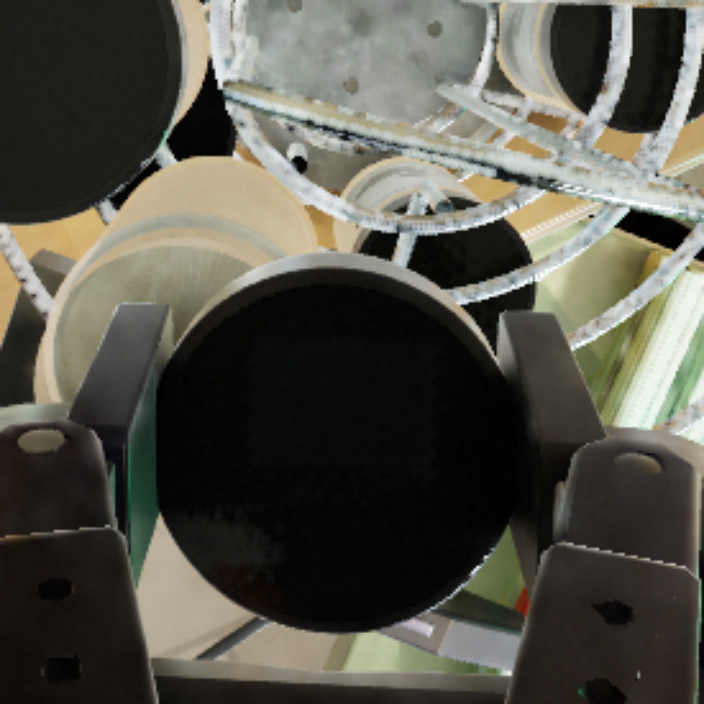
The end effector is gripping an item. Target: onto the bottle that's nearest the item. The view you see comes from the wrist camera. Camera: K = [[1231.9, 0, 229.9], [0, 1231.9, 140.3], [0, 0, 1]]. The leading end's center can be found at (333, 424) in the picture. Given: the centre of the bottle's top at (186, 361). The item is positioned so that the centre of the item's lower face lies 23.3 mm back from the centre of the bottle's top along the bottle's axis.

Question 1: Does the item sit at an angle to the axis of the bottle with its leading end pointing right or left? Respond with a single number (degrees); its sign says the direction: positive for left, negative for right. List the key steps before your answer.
Leading end at (333, 424)
10 mm back along its center line: (331, 448)
If it were straight, that would be at (337, 451)
The difference has a component of 5.5 px left
At about 8.29 px/mm, that's 5.5 / 8.29 = 0.7 mm
Its rear end leans asin(0.7 / 10) = 4° that way, so its leading end points right
Answer: -4

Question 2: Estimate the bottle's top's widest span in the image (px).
254

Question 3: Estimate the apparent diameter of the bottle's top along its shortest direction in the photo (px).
242

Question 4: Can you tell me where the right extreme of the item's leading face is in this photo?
(510, 437)

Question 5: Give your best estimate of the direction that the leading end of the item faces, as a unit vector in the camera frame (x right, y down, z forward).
[0.10, -0.07, 0.99]

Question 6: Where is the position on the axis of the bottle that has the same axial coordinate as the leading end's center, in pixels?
(173, 412)

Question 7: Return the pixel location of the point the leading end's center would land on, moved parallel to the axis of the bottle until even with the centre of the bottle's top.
(325, 371)
